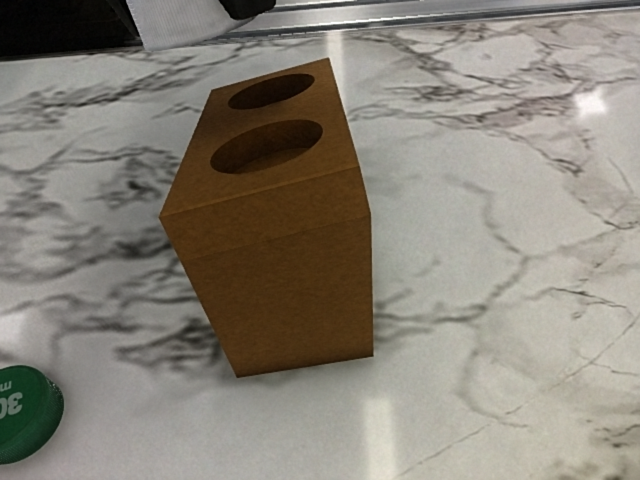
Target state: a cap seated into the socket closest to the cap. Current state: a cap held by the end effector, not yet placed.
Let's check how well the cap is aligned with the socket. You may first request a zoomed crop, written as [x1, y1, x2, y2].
[40, 0, 350, 310]
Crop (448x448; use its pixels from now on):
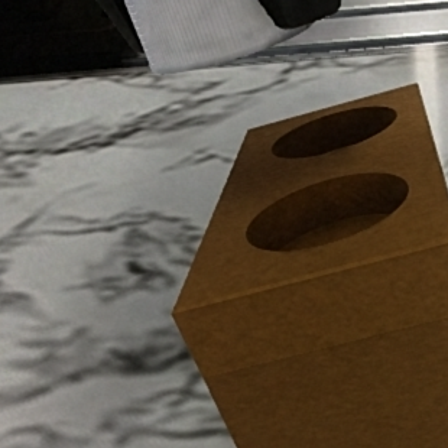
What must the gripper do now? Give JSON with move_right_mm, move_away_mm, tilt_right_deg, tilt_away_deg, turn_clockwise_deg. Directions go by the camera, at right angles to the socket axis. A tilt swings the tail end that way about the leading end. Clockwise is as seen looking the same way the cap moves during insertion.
{"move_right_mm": 6.2, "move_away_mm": -12.1, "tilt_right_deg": 0, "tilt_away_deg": 0, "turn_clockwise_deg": 0}
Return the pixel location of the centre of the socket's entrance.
(326, 209)
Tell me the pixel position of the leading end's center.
(233, 45)
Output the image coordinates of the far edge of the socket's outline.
(316, 183)
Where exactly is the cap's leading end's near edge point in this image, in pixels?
(236, 59)
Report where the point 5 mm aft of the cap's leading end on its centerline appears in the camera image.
(223, 16)
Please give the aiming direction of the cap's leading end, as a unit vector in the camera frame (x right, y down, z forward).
[0.24, 0.81, 0.53]
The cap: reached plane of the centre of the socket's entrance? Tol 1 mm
No
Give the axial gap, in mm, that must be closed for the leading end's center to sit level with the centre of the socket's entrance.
30 mm
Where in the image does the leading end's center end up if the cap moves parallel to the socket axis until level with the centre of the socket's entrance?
(289, 198)
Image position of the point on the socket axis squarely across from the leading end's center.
(271, 44)
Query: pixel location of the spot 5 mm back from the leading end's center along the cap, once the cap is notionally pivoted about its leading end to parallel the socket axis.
(223, 16)
